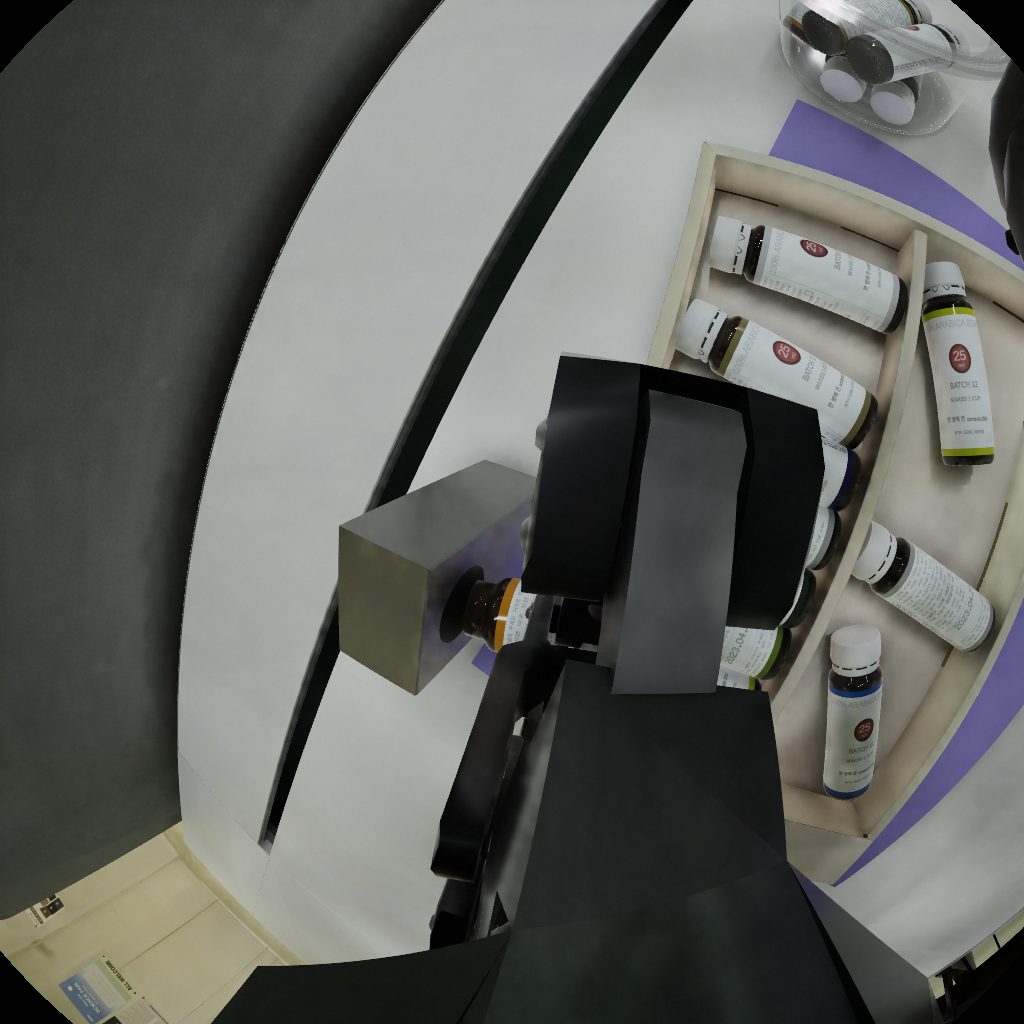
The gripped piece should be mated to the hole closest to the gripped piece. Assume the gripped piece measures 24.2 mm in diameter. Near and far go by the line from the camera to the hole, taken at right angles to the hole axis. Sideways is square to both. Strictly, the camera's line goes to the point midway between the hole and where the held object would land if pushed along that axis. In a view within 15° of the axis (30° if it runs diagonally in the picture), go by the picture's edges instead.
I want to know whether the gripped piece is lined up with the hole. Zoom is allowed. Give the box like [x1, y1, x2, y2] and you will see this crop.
[410, 520, 550, 660]
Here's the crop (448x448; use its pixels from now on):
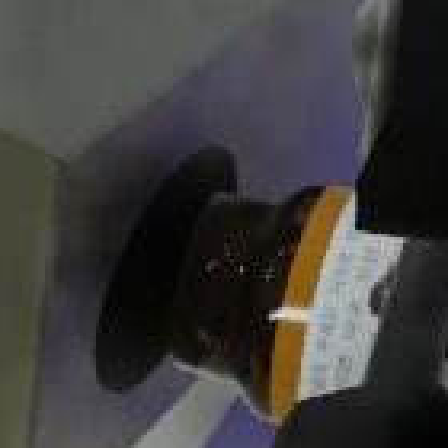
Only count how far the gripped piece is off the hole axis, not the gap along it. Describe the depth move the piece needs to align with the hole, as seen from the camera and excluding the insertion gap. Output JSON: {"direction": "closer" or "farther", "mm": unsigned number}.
{"direction": "closer", "mm": 2.5}
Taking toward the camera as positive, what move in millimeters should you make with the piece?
2.5 mm
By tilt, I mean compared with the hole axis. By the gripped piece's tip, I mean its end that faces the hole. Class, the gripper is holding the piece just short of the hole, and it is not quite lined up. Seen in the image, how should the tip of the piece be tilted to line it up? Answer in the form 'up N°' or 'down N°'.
up 11°
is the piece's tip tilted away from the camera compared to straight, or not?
no
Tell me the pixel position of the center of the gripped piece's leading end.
x=203, y=281
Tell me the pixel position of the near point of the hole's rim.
x=123, y=249
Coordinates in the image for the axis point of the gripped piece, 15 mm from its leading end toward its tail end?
x=348, y=314
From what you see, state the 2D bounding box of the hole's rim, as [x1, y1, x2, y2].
[94, 144, 236, 392]
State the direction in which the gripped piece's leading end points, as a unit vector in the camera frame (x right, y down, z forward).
[-0.96, -0.17, 0.22]
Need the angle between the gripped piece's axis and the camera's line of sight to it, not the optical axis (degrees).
75°
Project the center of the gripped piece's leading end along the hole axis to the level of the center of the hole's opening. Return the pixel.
x=178, y=269
